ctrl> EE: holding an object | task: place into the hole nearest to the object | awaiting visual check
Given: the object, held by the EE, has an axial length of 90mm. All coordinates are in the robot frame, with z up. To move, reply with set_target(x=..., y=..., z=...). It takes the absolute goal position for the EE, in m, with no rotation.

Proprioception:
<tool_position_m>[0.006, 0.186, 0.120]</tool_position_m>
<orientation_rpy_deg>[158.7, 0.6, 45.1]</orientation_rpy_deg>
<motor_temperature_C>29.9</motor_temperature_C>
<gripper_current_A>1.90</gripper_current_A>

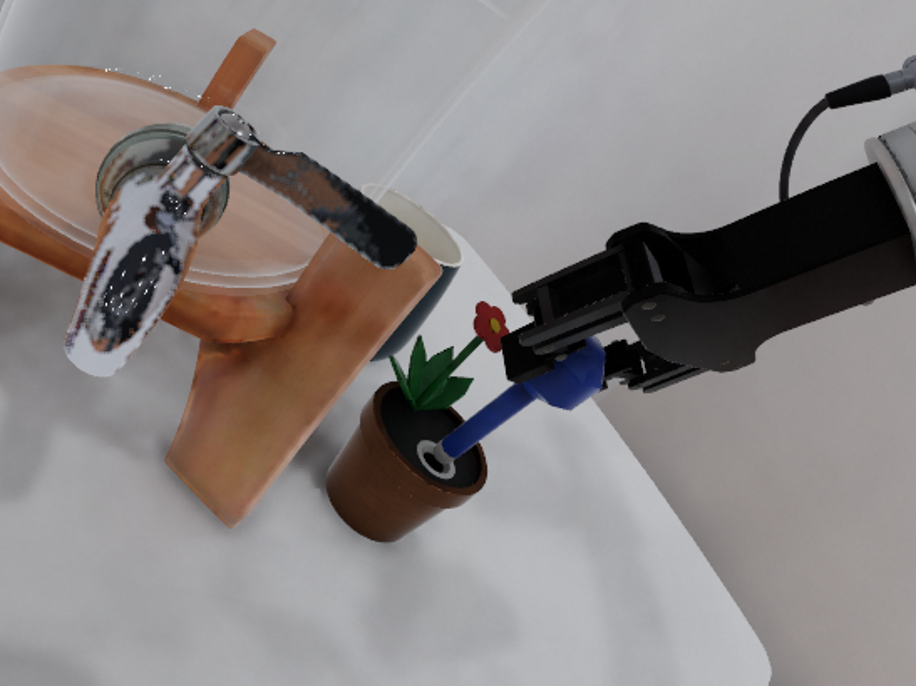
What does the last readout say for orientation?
[158.7, 0.6, 45.1]

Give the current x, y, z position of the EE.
[0.006, 0.186, 0.120]

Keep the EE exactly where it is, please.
set_target(x=0.006, y=0.186, z=0.120)
